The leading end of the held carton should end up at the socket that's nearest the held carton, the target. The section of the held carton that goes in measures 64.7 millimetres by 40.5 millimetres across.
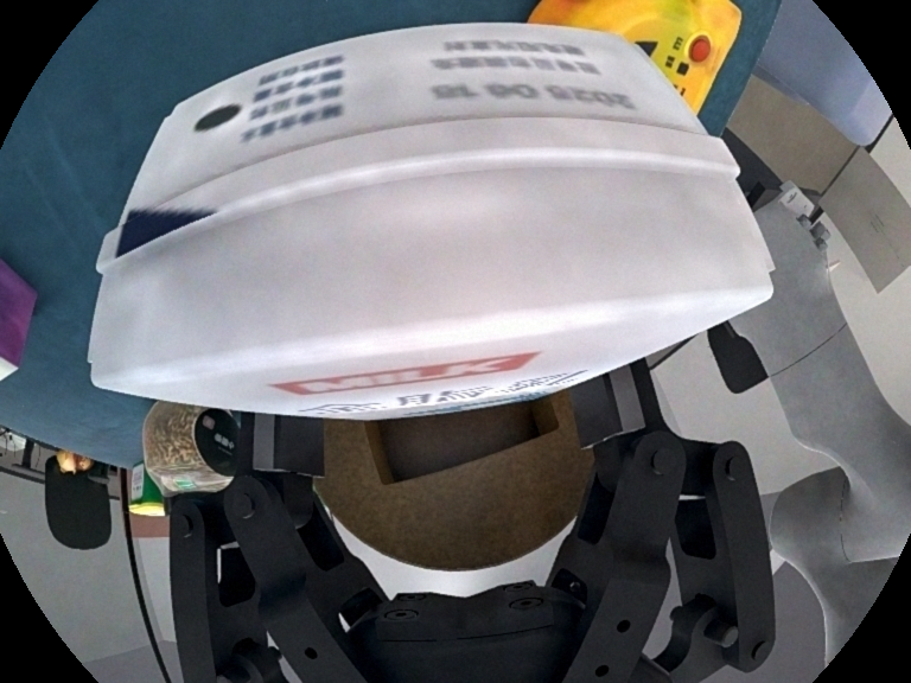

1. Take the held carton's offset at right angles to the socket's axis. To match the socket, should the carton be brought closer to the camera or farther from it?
Closer
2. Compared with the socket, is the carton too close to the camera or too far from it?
Too far
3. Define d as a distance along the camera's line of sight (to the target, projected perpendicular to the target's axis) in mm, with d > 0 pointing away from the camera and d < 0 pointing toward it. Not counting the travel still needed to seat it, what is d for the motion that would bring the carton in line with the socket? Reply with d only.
-15.7
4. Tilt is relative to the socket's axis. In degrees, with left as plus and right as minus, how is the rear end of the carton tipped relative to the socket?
+2°
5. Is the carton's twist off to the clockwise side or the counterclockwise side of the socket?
clockwise
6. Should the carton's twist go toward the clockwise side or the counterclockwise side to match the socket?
counterclockwise
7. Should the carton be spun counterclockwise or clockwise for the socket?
Counterclockwise
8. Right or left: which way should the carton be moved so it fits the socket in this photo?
right
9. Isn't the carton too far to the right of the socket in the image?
No
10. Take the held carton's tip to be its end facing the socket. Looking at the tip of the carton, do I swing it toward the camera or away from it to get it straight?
Toward
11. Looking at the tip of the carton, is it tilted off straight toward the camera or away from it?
Away
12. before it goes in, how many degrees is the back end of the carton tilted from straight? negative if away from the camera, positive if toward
+12°
